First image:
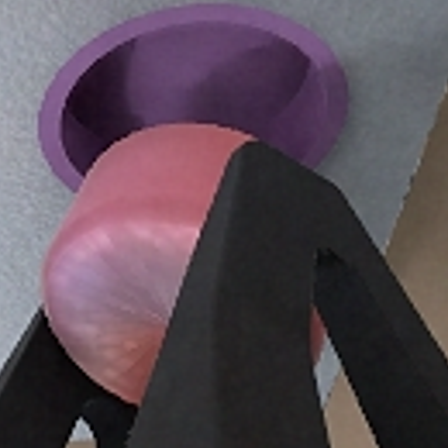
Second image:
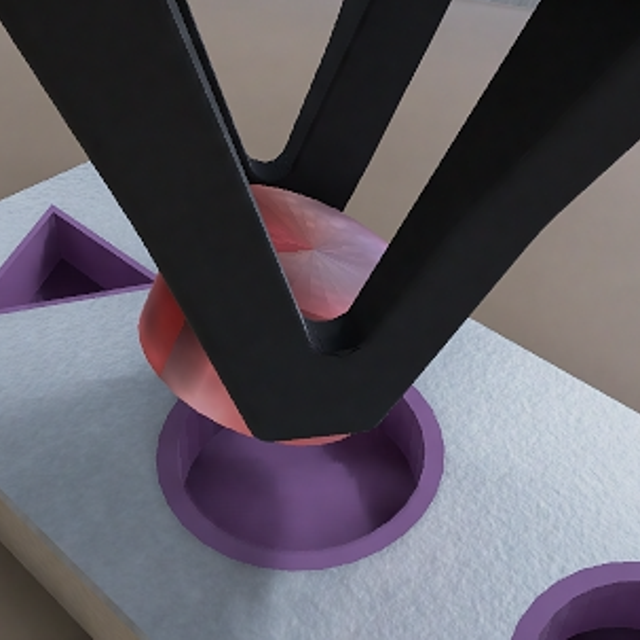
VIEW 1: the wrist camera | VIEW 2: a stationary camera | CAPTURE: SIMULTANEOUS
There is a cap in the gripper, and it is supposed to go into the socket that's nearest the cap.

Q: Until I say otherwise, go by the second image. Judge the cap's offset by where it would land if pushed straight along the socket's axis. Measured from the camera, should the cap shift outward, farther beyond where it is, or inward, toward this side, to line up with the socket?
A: Inward
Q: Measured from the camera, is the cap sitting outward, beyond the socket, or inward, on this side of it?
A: Outward
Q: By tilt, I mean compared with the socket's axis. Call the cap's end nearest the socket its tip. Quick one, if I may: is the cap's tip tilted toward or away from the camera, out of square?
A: Toward
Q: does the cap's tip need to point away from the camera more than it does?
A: yes
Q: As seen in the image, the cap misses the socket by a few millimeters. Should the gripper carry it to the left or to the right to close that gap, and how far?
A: To the right, 5.7 mm
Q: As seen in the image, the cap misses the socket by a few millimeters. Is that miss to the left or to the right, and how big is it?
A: To the left, 5.7 mm
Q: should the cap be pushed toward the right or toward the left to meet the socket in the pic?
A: toward the right
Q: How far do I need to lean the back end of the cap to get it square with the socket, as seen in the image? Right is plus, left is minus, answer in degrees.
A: -22°
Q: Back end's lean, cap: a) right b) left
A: a
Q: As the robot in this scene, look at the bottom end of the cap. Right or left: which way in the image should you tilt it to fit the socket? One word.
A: right
